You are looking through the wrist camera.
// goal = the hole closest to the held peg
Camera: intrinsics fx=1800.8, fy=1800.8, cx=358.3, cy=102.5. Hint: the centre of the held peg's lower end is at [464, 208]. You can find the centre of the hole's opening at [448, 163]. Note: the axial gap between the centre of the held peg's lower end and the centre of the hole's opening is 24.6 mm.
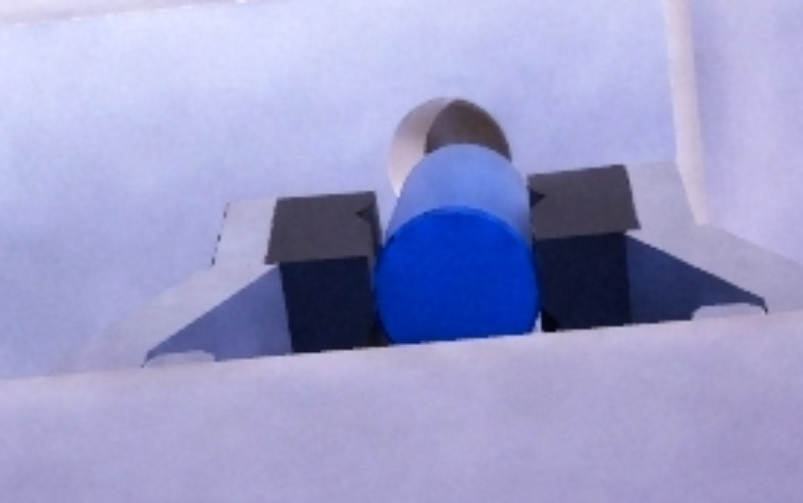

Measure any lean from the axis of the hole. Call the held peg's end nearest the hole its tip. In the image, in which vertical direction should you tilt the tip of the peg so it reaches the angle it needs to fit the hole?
Down
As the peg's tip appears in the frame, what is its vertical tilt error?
Tip tilted up
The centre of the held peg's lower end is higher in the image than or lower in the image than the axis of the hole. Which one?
Lower
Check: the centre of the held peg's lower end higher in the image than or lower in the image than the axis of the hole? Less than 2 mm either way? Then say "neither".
Lower
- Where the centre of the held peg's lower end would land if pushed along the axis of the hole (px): [527, 188]
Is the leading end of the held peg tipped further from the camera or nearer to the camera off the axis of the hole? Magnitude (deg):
Further, 17°
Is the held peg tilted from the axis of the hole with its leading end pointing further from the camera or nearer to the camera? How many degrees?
Further, 17°
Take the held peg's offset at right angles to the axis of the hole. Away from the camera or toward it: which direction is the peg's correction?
Away from the camera.
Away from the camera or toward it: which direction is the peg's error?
Toward the camera.
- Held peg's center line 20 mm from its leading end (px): [461, 237]
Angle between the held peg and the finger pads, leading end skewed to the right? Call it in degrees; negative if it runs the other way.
0
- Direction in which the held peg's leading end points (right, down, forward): [0.07, -0.10, 0.99]
